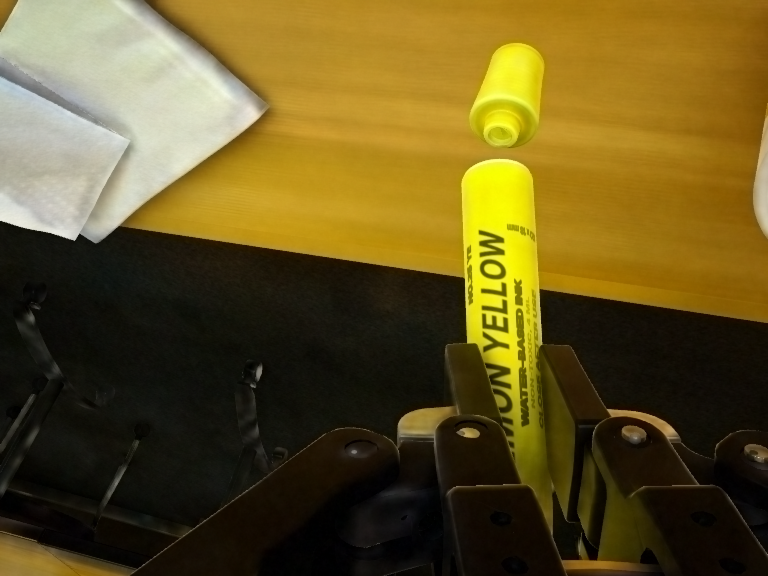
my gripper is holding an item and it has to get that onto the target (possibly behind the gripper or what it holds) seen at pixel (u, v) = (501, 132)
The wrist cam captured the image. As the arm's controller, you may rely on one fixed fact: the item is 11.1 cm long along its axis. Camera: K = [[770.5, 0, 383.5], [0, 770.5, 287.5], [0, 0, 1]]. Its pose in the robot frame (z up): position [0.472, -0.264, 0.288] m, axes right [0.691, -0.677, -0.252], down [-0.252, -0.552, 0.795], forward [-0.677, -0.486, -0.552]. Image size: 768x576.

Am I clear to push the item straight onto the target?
No. Swing the item's rear end 14° left and 8° to the near side, pivoting on its leading end. Shift the item 0.17 cm left and 0.36 cm to the near side. Then slide it straight on.

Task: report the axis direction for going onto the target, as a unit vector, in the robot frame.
[0.00, 0.00, -1.00]

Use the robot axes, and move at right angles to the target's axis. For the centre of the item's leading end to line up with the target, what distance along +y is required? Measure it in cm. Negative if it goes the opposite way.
+0.37

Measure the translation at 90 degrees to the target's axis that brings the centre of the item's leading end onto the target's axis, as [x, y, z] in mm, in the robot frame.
[1.5, 3.7, 0.0]

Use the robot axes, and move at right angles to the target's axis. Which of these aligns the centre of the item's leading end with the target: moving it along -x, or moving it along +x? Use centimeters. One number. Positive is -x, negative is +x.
-0.15

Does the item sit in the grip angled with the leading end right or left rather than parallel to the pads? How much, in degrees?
1° right

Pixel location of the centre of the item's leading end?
[496, 177]

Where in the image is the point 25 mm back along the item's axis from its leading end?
[500, 262]

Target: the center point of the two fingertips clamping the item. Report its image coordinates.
[503, 384]

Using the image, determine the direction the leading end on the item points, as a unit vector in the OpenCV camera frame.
[0.02, -0.90, 0.44]

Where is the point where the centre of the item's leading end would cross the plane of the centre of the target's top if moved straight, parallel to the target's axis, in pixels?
[504, 143]

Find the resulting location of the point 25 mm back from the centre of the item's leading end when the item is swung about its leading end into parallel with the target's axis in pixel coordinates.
[478, 251]
